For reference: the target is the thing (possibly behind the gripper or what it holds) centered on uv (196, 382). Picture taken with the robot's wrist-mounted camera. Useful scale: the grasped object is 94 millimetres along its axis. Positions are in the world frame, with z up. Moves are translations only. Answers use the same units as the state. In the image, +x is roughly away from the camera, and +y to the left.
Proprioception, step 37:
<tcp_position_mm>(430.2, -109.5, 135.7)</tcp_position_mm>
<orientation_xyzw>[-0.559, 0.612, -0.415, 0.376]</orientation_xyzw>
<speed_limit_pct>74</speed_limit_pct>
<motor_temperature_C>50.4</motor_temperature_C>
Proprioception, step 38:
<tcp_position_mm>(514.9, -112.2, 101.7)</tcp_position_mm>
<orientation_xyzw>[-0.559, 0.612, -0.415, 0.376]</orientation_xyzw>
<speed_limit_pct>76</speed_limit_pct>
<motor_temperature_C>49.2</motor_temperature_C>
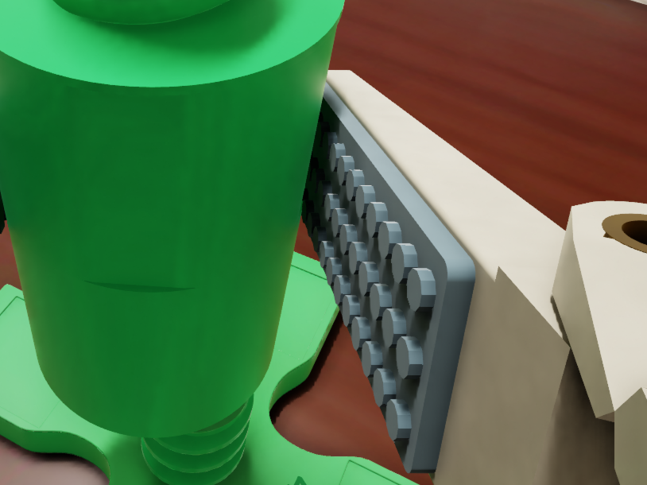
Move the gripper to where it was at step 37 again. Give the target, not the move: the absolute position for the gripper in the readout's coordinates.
(430.2, -109.5, 135.7)

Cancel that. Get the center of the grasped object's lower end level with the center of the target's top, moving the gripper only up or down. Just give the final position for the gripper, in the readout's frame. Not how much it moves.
(514.9, -112.2, 77.2)

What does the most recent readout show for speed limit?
76%

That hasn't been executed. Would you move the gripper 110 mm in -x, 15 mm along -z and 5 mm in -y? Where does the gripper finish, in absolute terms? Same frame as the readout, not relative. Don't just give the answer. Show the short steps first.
Now at (514.9, -112.2, 101.7)
Move by (-110.0, -5.0, -15.0)
x: 514.9 - 110.0 = 404.9
y: -112.2 - 5.0 = -117.2
z: 101.7 - 15.0 = 86.7
=> (404.9, -117.2, 86.7)
